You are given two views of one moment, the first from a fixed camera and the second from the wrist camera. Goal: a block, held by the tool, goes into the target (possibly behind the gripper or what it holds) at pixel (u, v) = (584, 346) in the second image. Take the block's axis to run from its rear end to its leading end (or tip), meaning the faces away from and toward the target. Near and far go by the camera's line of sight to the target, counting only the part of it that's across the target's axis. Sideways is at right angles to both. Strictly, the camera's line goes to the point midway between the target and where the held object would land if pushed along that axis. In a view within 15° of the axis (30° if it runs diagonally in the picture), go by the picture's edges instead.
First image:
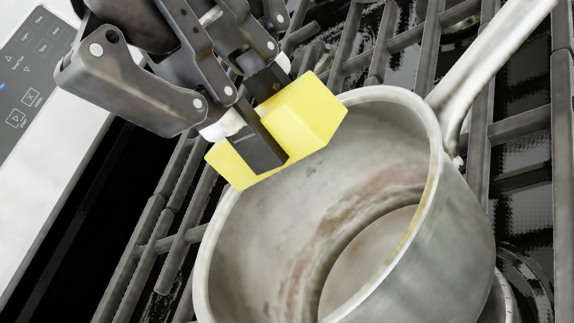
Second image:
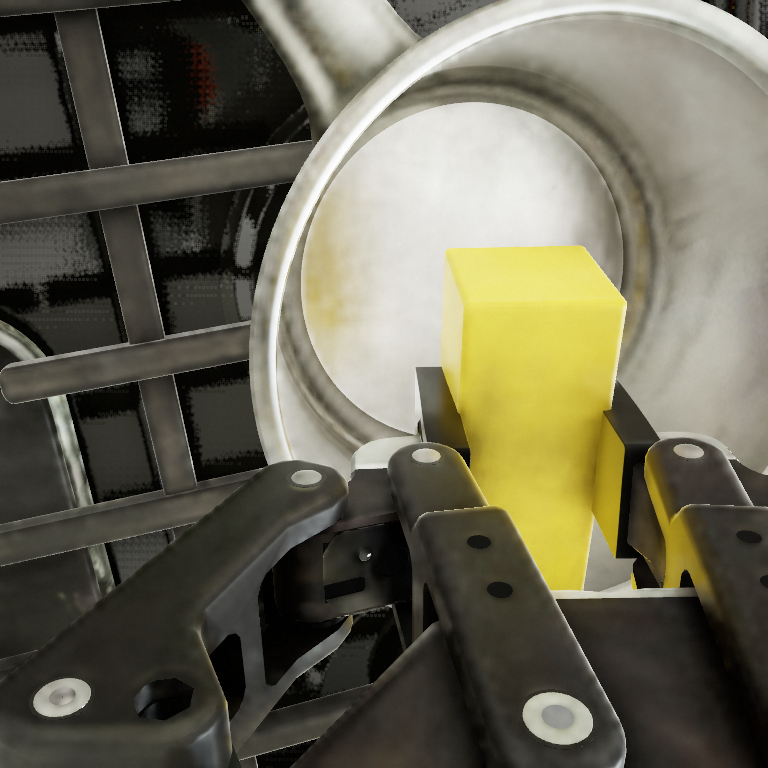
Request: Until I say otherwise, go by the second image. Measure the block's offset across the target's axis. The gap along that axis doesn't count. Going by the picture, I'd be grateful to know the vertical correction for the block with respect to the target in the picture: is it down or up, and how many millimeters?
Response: Up, 23.5 mm
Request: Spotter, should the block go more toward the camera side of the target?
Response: No
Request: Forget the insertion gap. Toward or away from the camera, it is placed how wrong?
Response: Too much toward the camera
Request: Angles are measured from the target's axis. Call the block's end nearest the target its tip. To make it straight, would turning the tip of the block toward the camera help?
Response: Yes
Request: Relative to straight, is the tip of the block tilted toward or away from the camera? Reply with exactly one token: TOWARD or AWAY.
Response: AWAY
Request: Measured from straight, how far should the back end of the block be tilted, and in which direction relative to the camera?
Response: 3°, away from the camera
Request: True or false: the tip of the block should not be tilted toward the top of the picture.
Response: True
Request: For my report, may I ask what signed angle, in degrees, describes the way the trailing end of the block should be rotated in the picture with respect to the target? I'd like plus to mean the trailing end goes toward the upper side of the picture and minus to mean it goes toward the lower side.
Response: +14°
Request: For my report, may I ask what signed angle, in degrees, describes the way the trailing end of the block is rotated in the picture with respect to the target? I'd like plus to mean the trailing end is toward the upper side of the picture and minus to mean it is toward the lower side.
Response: -14°
